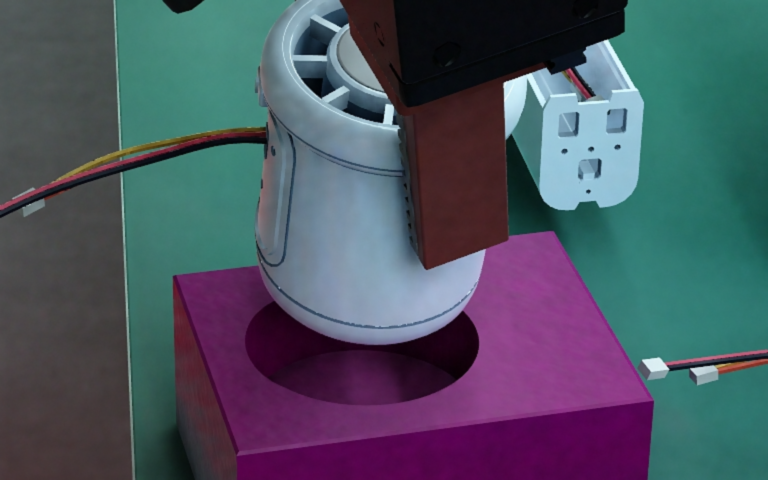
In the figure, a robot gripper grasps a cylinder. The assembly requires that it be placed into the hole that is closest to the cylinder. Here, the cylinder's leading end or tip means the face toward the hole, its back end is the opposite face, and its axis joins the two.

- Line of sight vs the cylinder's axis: 46.2°
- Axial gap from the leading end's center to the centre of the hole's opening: 12.6 mm
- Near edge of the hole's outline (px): (361, 406)

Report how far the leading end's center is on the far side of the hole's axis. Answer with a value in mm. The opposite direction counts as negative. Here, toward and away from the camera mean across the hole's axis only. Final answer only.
8.5

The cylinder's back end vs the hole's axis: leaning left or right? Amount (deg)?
Right, 5.0°
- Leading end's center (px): (366, 272)
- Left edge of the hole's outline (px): (245, 337)
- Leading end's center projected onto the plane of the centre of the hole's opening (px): (365, 319)
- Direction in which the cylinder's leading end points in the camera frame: [-0.10, 0.72, 0.68]
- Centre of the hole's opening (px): (362, 339)
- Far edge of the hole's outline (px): (363, 277)

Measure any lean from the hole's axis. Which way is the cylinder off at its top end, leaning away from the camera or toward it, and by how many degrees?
Toward the camera, 12.2°

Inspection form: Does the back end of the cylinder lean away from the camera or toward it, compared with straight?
The back end leans 12.2° toward the camera.
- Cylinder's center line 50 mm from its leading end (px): (389, 104)
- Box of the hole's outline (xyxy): [245, 278, 479, 405]
